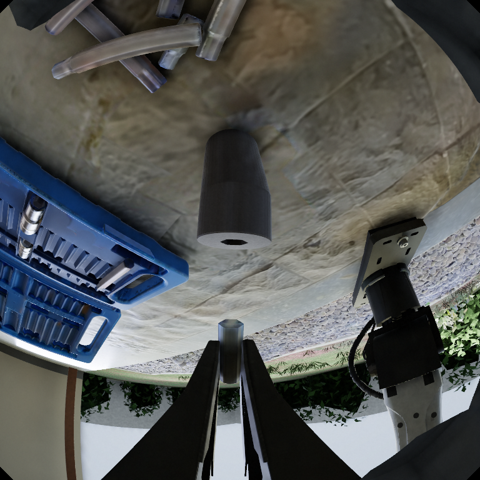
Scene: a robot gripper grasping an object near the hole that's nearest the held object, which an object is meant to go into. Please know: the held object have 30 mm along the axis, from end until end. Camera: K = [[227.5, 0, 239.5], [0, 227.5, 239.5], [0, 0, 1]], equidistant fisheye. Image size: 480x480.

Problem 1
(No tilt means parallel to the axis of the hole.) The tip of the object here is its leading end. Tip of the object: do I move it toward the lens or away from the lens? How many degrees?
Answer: Away from the lens, 14°
